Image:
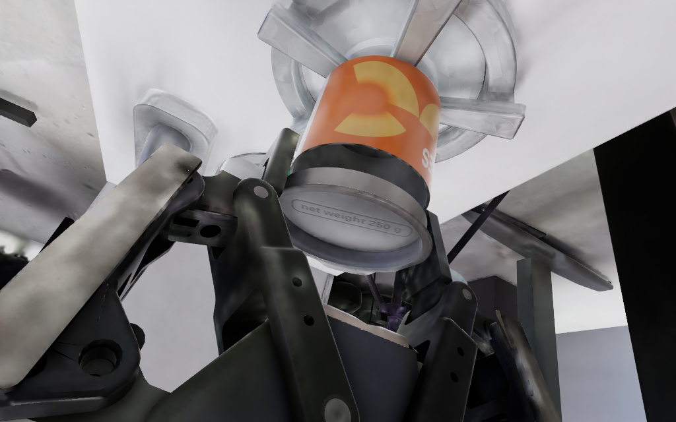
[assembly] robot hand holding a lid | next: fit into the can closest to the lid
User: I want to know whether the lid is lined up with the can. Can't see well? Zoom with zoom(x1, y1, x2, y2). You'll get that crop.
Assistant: zoom(230, 0, 550, 320)
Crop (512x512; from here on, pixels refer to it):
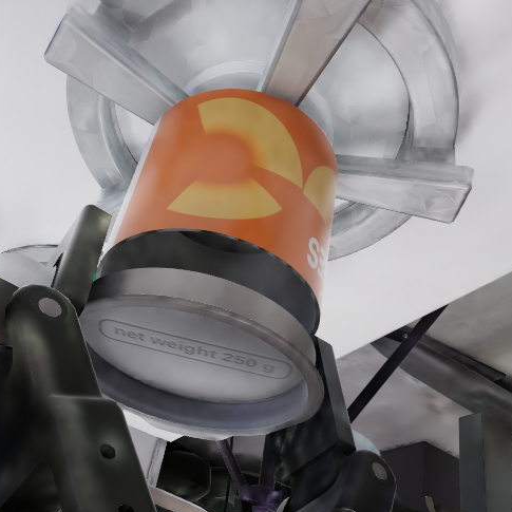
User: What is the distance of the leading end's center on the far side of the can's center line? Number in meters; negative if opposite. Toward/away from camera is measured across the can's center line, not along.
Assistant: -0.013
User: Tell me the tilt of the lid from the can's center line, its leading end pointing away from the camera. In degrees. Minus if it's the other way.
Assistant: -1
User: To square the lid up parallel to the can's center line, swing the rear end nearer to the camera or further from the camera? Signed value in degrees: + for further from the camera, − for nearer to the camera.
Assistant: -1
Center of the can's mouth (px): (204, 306)
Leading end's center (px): (191, 345)
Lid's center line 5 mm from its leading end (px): (187, 362)
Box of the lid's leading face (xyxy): [74, 268, 315, 400]
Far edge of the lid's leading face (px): (179, 393)
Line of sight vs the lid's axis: 61°
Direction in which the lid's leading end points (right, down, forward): [0.23, -0.84, 0.49]
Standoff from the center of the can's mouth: 0.021 m
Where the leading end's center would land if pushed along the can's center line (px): (208, 279)
